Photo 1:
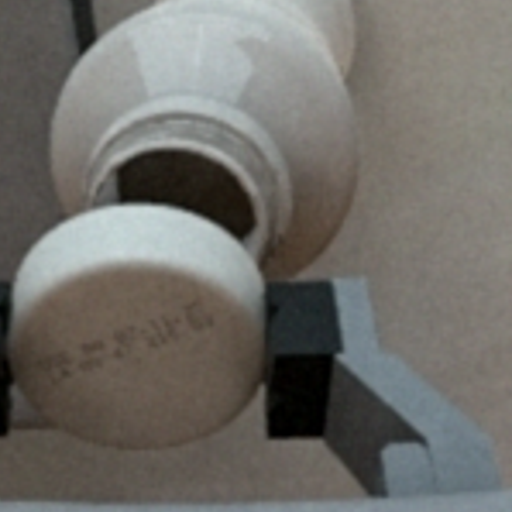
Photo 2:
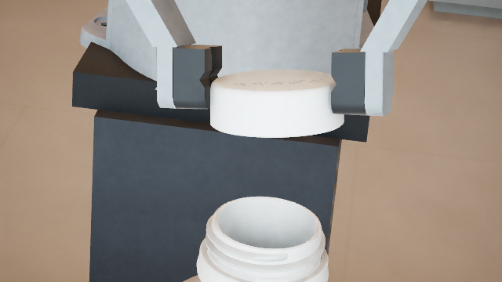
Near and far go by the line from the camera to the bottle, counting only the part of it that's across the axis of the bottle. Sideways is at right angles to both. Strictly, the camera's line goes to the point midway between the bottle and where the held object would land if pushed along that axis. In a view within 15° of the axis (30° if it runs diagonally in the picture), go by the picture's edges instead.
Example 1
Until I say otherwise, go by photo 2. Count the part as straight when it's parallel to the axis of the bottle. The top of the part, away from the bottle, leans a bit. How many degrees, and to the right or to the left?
6° to the left
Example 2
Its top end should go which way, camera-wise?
Toward the camera.
